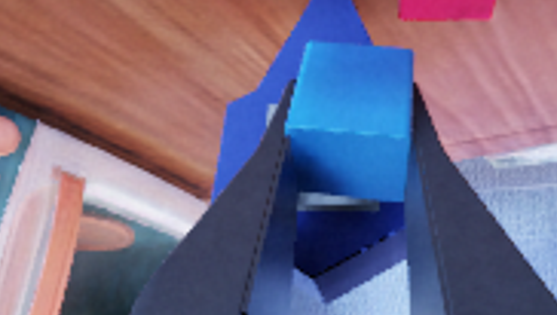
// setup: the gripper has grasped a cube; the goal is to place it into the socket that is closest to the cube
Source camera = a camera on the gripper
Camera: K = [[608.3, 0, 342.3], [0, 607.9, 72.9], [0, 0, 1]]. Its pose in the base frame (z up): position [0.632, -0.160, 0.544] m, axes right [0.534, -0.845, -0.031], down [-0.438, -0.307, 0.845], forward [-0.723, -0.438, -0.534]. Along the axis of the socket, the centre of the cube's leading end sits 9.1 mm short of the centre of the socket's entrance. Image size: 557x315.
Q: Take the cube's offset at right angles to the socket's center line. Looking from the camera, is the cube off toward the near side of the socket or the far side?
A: Near side
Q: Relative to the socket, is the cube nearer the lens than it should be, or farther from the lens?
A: Nearer
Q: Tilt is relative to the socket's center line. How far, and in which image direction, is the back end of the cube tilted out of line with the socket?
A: 5° to the right
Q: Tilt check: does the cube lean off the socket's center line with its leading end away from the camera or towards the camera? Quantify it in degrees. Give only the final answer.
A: Towards, 9 degrees
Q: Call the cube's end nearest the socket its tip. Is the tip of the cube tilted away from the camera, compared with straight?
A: No
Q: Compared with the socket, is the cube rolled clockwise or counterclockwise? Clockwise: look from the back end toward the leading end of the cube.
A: Clockwise
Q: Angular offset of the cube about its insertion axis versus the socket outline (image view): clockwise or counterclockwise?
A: clockwise
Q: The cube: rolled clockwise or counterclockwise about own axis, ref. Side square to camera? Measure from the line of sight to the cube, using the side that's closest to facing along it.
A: Clockwise
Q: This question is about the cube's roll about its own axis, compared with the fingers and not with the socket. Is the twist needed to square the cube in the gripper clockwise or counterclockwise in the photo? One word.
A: counterclockwise
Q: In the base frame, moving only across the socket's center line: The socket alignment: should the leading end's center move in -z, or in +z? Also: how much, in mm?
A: -z, 3.8 mm
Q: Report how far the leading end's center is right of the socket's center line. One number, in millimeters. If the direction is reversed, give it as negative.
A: 9.8
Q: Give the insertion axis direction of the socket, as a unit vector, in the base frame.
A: [-0.80, -0.60, 0.00]
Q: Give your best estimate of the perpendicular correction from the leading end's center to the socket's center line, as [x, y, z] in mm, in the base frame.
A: [-6.6, 8.8, -3.8]
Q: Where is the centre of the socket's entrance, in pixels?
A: [320, 154]
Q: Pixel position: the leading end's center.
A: [355, 153]
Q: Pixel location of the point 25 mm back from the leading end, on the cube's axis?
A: [354, 95]
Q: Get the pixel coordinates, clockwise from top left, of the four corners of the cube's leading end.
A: [311, 109], [410, 117], [404, 203], [294, 192]
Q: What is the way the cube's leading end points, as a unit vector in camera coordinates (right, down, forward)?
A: [0.02, 0.68, 0.73]
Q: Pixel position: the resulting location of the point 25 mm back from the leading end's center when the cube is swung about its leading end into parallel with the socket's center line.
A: [348, 110]
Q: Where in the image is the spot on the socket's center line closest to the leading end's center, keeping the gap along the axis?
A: [317, 141]
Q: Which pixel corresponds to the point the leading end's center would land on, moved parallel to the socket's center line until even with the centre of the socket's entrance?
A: [357, 166]
